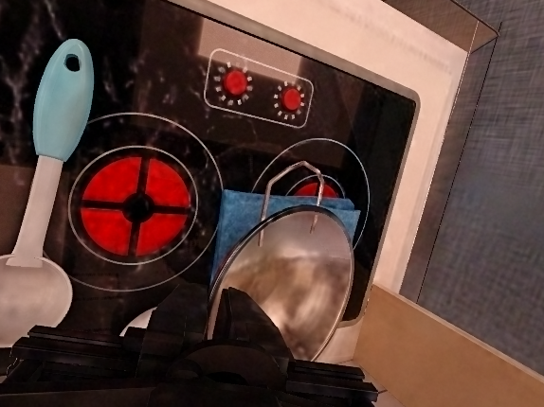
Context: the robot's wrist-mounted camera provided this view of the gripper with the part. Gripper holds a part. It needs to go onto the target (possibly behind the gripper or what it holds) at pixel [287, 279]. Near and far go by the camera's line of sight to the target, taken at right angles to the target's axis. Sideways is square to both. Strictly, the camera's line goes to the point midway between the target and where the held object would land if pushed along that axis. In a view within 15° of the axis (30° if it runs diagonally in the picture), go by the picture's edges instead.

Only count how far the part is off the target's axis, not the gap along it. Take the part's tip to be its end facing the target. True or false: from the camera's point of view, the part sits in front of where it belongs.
True
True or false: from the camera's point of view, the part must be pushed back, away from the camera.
True
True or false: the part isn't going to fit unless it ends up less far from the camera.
False
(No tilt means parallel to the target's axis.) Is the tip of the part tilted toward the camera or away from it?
toward
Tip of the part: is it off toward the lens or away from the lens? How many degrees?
Toward the lens, 5°
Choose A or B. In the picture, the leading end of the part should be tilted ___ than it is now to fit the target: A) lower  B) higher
B
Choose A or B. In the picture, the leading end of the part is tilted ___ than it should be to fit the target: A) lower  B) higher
A
